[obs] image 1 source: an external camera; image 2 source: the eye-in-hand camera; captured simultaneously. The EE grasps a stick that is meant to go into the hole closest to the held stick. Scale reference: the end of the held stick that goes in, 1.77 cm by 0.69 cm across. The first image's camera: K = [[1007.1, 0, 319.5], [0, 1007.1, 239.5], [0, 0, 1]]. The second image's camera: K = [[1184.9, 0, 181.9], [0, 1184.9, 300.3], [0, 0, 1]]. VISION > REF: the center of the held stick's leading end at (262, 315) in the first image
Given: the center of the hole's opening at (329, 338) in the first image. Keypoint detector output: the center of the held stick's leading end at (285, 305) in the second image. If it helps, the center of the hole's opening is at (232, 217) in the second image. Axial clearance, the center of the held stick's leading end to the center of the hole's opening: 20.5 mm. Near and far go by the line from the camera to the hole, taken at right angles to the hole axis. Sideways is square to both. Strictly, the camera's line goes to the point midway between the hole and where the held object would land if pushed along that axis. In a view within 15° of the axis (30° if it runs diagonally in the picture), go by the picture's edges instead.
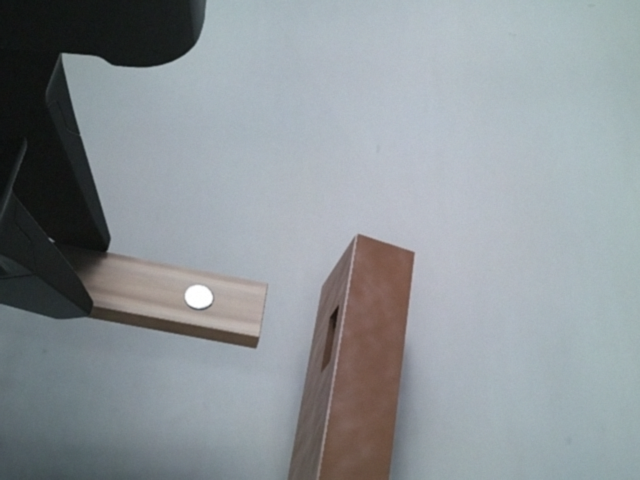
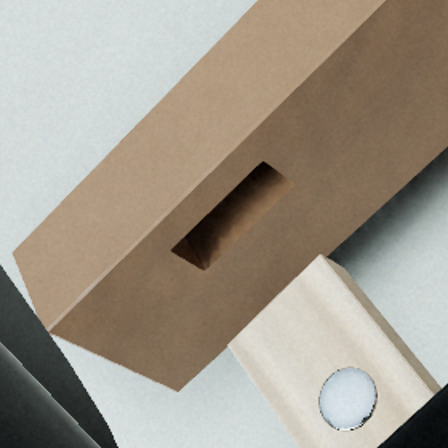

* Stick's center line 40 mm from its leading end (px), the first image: (118, 288)
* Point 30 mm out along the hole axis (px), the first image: (228, 307)
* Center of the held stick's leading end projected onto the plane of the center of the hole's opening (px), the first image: (331, 337)
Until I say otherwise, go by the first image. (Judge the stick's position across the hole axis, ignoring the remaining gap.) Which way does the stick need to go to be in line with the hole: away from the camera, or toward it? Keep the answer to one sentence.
It needs to go away from the camera.
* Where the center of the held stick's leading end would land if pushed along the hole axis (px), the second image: (227, 210)
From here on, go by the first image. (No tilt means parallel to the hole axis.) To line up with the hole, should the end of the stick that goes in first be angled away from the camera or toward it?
away
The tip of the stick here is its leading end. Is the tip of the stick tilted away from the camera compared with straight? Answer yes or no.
no
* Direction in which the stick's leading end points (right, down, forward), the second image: [-0.47, -0.68, 0.56]
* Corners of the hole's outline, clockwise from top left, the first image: (339, 303), (329, 361), (320, 374), (329, 317)
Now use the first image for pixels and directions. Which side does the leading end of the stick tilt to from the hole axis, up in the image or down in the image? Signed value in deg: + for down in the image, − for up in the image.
-7
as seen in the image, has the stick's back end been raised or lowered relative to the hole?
it's been lowered.
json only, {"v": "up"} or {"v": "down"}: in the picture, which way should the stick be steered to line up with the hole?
{"v": "down"}
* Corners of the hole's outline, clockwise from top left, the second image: (169, 250), (263, 160), (295, 184), (204, 271)
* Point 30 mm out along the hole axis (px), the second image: (320, 363)
